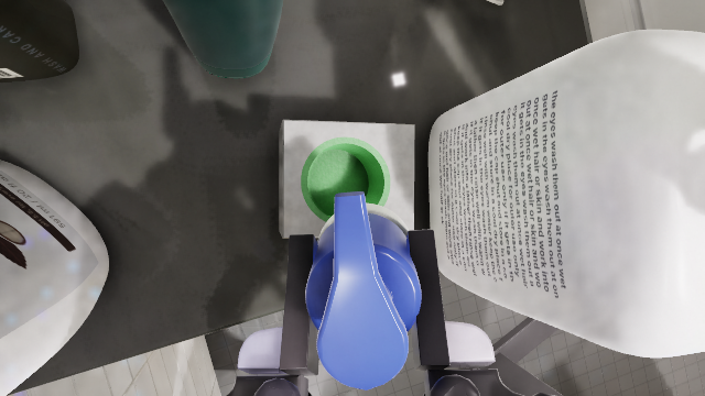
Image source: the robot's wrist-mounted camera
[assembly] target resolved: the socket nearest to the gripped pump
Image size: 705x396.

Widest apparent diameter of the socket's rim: 78 px
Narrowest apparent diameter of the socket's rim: 76 px
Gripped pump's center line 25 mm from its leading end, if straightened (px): (385, 258)
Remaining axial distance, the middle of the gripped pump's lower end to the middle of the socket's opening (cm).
Can't tell exactly from nearly end-on: about 3.00 to 5.00 cm. A look from the side would help.
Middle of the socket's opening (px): (346, 182)
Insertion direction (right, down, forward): [-0.21, -0.02, 0.98]
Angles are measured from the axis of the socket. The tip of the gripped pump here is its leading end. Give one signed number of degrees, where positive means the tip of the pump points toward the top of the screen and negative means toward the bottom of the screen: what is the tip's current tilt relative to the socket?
13
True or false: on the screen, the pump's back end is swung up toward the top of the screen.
False
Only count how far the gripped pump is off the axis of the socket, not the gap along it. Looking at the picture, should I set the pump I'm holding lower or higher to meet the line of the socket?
higher
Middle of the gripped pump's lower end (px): (365, 247)
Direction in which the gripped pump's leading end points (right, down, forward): [0.03, -0.24, 0.97]
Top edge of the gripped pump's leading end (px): (365, 201)
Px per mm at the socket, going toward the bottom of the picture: 2.3
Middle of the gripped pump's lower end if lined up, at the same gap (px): (368, 180)
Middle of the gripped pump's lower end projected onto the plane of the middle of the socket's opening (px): (344, 235)
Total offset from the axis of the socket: 2.36 cm
